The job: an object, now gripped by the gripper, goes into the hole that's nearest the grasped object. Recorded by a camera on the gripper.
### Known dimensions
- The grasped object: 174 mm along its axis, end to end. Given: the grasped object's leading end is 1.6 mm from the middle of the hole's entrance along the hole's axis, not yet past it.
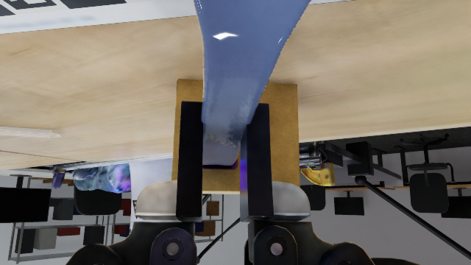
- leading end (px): [216, 162]
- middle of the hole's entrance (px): [213, 158]
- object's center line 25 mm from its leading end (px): [218, 150]
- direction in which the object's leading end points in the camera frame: [-0.10, 0.31, 0.95]
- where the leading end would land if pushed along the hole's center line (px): [216, 162]
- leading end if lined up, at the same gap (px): [213, 157]
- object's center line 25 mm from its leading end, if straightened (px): [217, 155]
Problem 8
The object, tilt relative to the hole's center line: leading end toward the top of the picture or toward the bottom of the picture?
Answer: down
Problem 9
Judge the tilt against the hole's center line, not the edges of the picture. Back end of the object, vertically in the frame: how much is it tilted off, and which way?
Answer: 5.5°, up
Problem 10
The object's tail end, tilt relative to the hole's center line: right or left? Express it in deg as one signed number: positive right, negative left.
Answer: 0.9
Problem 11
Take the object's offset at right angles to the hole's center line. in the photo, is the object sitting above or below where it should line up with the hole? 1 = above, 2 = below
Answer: 2
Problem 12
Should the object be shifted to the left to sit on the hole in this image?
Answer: Yes
